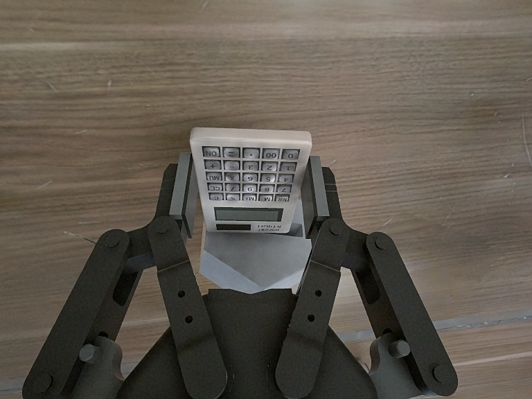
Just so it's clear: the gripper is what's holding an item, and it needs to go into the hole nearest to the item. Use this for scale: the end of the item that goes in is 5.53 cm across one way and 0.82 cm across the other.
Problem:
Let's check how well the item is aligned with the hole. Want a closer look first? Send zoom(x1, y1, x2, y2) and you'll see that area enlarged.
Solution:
zoom(120, 80, 360, 320)
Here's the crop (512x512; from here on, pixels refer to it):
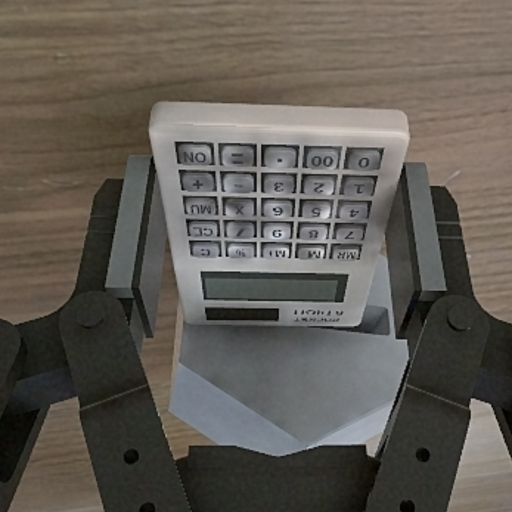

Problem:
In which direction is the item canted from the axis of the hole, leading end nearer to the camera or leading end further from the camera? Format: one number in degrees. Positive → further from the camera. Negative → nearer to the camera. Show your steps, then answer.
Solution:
Leading end at x=273, y=315
50 mm back along its center line: x=276, y=220
If it were straight, that would be at x=313, y=216
The difference has a component of 16.4 px nearer to the camera
At about 2.92 px/mm, that's 16.4 / 2.92 = 5.6 mm
Its rear end leans asin(5.6 / 50) = 6° that way, so its leading end points further from the camera
Final answer: 6

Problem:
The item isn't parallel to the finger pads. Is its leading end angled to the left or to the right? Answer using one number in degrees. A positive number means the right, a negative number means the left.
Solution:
0

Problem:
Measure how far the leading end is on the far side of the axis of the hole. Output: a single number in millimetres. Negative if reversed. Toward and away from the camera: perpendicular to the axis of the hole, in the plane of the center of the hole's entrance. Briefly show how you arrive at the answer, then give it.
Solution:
Leading end at x=273, y=315, hole at x=306, y=311
Gap along the axis ≈ 5.0 mm
Pushed straight in, it lands at x=269, y=323
Its miss has a component of 25.8 px nearer to the camera
Scale that way ≈ 2.56 px/mm
Offset = 25.8 / 2.56 = 10.1 mm
Final answer: -10.1
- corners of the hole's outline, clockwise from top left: x=219, y=286, x=387, y=307, x=390, y=336, x=217, y=316
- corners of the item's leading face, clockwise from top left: x=187, y=303, x=357, y=306, x=359, y=327, x=185, y=325
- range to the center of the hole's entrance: 22.1 cm
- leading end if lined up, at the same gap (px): x=310, y=303
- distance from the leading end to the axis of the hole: 13.7 mm
